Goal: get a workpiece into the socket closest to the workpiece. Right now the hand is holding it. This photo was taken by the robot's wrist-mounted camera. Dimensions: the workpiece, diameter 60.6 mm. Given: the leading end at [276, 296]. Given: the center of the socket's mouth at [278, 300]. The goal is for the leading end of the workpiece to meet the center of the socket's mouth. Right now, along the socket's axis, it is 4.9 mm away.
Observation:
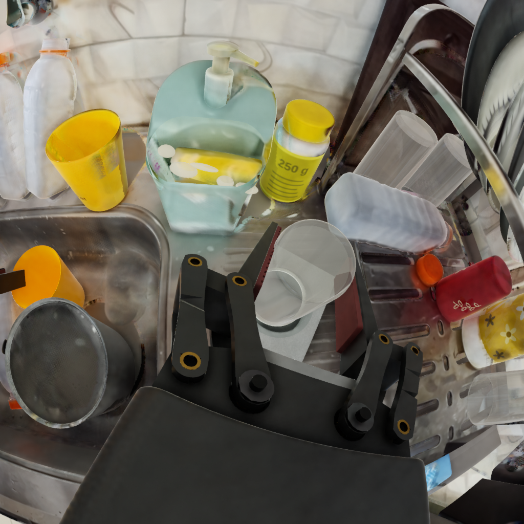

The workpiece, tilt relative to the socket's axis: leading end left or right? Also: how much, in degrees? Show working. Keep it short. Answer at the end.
Leading end at [276, 296]
50 mm back along its center line: [287, 286]
If it were straight, that would be at [290, 279]
The difference has a component of 3.6 px left
At about 1.14 px/mm, that's 3.6 / 1.14 = 3.2 mm
Its tail end leans asin(3.2 / 50) = 4° that way, so its leading end points right
=> Right, 4 deg
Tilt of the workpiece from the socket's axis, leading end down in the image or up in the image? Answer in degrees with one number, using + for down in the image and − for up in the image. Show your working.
Leading end at [276, 296]
50 mm back along its center line: [287, 286]
If it were straight, that would be at [290, 279]
The difference has a component of 7.0 px down in the image
At about 1.12 px/mm, that's 7.0 / 1.12 = 6.2 mm
Its tail end leans asin(6.2 / 50) = 7° that way, so its leading end points up in the image
=> -7
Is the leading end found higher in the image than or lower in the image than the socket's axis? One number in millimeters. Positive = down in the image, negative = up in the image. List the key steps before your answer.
Leading end at [276, 296], socket at [278, 300]
Gap along the axis ≈ 4.9 mm
Pushed straight in, it lands at [275, 298]
Its miss has a component of 2.8 px up in the image
Scale that way ≈ 0.93 px/mm
Offset = 2.8 / 0.93 = 3.0 mm
=> -3.0
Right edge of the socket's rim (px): [308, 302]
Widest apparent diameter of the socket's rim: 63 px
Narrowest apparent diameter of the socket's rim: 59 px
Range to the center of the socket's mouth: 27.6 cm
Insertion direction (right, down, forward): [-0.19, 0.40, 0.89]
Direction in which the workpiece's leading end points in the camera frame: [-0.13, 0.29, 0.95]
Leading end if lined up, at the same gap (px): [280, 299]
